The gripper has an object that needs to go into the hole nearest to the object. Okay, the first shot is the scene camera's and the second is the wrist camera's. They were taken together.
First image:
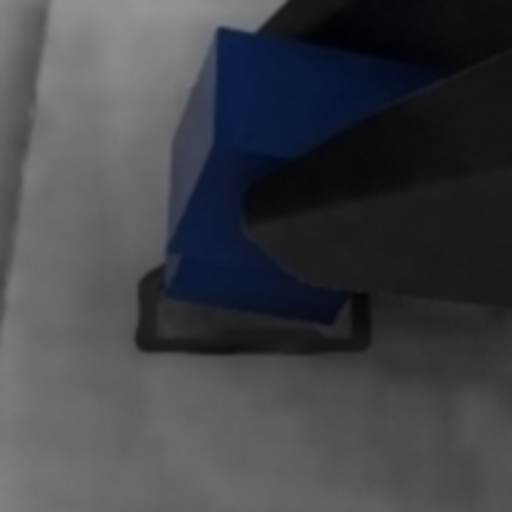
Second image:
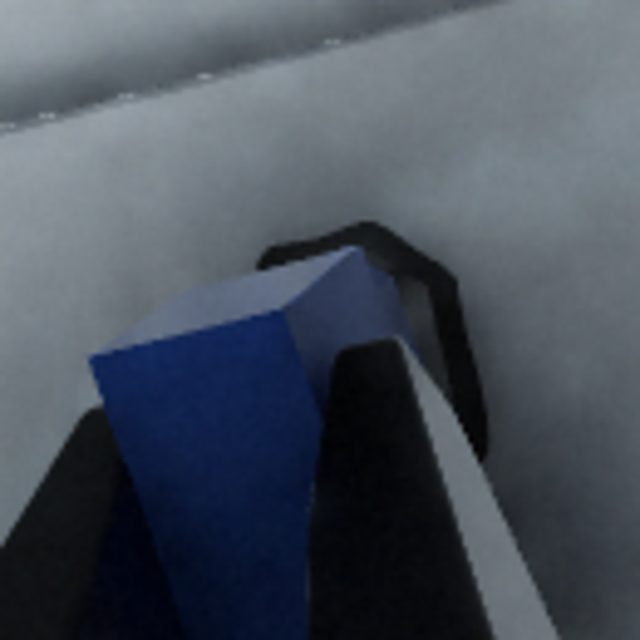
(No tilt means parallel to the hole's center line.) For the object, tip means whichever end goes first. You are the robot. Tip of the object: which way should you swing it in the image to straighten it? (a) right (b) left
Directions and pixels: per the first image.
a
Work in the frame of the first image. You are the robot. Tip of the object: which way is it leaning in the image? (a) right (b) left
b
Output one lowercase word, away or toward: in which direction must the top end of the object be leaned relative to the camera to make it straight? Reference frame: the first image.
away
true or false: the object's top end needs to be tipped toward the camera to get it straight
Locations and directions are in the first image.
false
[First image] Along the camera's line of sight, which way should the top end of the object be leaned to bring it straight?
Away from the camera
